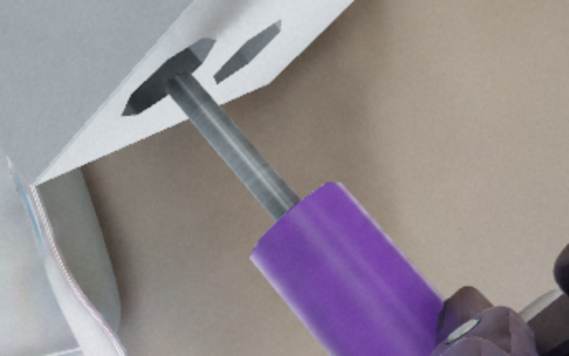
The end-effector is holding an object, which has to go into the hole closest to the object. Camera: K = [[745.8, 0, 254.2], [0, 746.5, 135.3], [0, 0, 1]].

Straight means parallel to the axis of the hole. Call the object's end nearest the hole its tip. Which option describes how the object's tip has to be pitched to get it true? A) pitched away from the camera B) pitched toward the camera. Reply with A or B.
B
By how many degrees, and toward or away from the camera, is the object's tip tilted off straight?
12 degrees, away from the camera.
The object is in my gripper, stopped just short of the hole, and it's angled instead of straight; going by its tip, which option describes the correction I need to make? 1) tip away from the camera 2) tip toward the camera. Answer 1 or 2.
2
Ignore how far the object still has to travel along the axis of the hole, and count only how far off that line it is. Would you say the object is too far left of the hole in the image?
No
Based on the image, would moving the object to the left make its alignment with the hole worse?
No
